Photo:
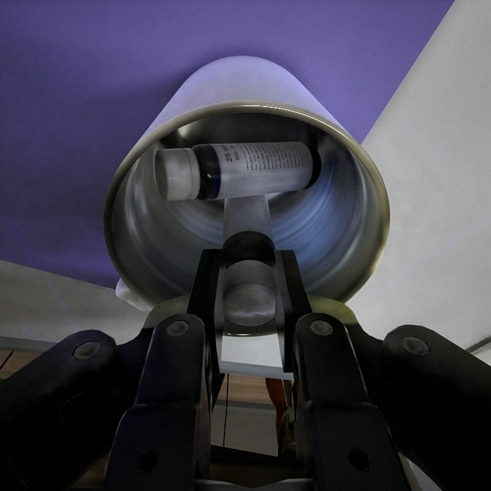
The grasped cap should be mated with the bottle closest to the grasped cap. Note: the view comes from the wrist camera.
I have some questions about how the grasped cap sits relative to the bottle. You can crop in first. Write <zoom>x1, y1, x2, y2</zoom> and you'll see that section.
<zoom>210, 210, 310, 310</zoom>
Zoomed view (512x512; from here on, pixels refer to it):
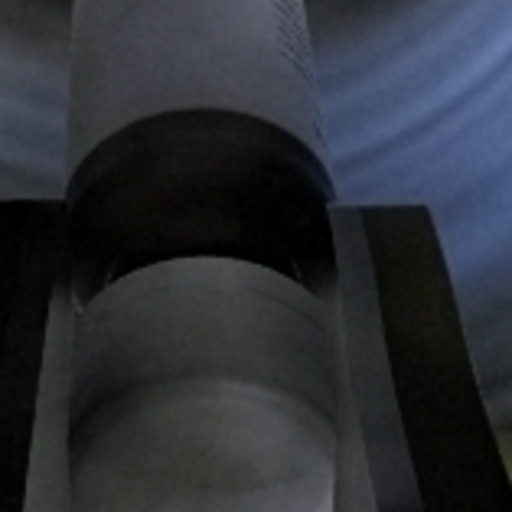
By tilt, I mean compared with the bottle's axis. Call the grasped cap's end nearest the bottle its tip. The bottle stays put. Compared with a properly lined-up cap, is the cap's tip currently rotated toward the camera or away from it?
The tip is rotated 3° away from the camera.
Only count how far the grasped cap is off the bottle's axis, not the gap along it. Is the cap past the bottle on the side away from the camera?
No
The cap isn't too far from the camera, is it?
No, it isn't.
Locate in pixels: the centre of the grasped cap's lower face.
(203, 366)
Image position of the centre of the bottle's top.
(204, 331)
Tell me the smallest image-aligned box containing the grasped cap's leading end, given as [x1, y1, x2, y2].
[63, 254, 342, 467]
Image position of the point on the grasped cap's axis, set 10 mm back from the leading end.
(205, 458)
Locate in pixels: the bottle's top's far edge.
(208, 404)
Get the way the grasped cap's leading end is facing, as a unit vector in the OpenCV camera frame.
[0.00, -0.56, 0.83]
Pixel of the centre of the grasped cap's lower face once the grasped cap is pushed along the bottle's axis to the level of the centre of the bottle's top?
(201, 317)
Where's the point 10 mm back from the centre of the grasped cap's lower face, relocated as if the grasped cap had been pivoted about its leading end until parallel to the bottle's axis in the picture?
(208, 463)
